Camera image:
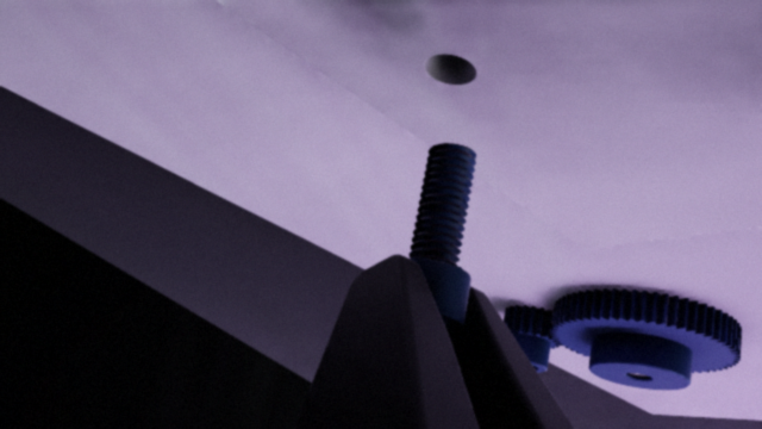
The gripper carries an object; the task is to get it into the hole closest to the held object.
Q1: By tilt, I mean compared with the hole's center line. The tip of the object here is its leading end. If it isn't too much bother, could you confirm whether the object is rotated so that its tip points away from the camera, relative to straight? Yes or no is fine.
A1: No

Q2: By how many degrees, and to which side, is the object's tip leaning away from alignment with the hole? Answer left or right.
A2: 2 degrees, left

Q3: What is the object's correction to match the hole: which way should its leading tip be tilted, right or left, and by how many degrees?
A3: Right, 2 degrees

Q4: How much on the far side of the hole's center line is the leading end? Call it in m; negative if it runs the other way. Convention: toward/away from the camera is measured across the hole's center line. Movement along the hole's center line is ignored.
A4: -0.0004

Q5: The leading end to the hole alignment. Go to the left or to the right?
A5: Left

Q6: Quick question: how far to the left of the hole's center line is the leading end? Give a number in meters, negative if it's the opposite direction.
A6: -0.0034
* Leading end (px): (452, 153)
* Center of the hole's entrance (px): (450, 70)
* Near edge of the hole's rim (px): (452, 55)
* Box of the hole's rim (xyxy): [424, 55, 475, 85]
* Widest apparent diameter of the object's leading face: 49 px
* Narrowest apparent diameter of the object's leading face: 19 px
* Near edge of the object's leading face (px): (455, 143)
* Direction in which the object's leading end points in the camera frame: [0.19, -0.93, 0.31]
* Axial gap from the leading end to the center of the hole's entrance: 0.0155 m
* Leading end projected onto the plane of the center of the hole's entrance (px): (469, 73)
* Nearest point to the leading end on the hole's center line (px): (432, 149)
